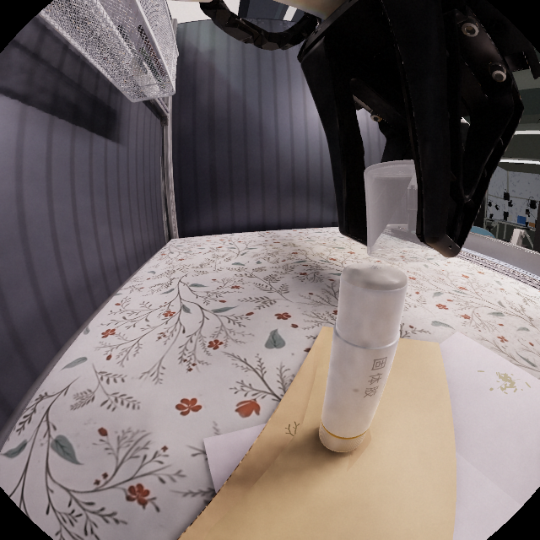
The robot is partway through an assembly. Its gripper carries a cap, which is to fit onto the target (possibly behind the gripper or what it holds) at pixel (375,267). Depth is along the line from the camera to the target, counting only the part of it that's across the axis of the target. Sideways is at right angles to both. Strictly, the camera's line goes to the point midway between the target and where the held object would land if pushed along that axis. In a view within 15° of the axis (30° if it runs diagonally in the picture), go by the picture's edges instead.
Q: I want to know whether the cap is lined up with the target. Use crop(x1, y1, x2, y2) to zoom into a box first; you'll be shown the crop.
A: crop(340, 130, 540, 330)
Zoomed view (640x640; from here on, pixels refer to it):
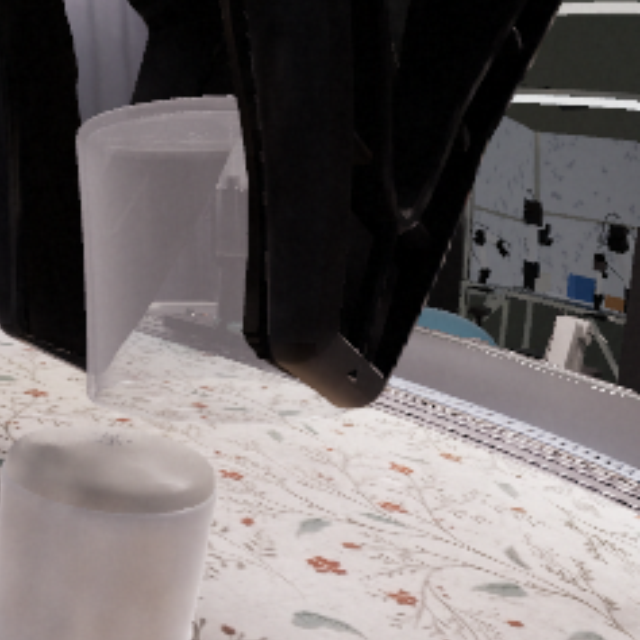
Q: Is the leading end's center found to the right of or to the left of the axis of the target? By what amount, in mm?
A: Right, 10.4 mm
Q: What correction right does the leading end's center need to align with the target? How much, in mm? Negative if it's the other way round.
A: -10.4
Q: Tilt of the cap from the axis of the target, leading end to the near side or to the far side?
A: Near side
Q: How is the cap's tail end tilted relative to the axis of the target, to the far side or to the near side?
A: Far side
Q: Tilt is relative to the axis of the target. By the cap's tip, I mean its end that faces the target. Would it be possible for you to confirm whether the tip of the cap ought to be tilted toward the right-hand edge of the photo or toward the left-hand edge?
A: It ought to be tilted toward the left-hand edge.
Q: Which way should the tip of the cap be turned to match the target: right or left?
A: Left
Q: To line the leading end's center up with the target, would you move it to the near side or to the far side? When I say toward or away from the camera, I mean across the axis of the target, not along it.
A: Far side
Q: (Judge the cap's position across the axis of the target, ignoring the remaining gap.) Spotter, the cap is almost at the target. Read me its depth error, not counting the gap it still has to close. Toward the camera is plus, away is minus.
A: +4.8 mm
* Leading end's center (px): (220, 396)
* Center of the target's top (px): (113, 439)
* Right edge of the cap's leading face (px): (350, 400)
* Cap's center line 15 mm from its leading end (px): (216, 234)
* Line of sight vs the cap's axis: 81°
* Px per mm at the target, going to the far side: 2.8
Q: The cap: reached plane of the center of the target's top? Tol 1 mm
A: No
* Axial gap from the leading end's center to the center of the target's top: 6.8 mm
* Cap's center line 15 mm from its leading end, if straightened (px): (232, 234)
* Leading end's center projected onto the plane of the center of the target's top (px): (211, 466)
